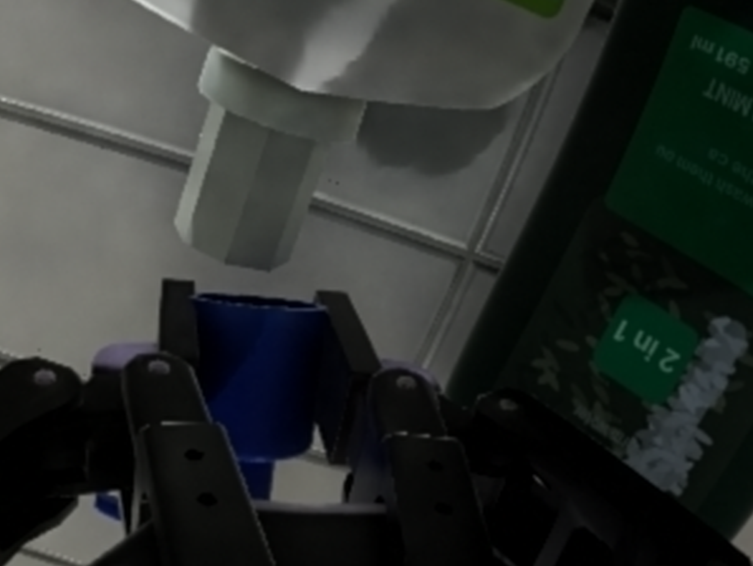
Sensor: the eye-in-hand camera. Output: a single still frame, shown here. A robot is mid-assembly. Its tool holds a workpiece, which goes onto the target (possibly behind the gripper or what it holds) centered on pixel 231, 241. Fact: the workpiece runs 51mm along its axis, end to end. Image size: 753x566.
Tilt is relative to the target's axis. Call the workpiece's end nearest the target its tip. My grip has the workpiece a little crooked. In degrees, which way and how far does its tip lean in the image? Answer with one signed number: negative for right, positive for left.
15°

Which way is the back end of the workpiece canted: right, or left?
It's canted right.

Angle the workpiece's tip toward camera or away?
toward

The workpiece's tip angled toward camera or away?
away

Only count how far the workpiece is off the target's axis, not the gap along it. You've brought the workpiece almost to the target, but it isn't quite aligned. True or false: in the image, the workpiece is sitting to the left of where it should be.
False

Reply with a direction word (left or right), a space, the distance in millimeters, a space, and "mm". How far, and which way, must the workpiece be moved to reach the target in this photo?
left 9 mm
